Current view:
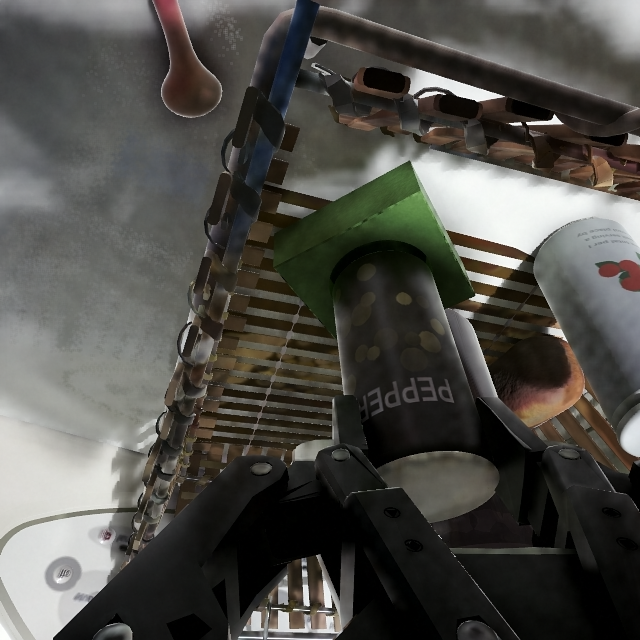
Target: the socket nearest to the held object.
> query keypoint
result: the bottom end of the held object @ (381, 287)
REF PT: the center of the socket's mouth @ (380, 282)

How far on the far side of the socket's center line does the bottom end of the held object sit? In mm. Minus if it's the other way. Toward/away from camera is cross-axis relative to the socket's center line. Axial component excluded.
2.0

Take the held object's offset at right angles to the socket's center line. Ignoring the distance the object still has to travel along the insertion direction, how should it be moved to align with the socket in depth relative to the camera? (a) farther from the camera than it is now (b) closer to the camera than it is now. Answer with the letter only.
b

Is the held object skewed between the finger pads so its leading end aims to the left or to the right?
Left

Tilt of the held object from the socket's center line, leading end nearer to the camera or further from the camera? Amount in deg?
Nearer, 1 deg

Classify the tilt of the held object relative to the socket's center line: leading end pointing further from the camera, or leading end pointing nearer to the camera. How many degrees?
Nearer, 1 deg

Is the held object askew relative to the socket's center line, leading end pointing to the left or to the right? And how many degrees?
Left, 1 deg

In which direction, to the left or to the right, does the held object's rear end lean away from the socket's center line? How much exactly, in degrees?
Right, 1 deg

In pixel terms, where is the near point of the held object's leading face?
(374, 249)

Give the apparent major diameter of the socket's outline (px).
105 px

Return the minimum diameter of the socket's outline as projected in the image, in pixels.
77 px

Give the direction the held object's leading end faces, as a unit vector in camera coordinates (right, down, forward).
[-0.07, -0.71, 0.71]

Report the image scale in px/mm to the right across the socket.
2.5

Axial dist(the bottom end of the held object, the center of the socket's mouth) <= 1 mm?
Yes

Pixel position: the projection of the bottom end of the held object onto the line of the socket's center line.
(380, 283)

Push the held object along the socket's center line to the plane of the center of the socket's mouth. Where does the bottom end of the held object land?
(381, 285)

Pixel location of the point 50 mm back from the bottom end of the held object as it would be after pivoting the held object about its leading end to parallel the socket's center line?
(401, 382)
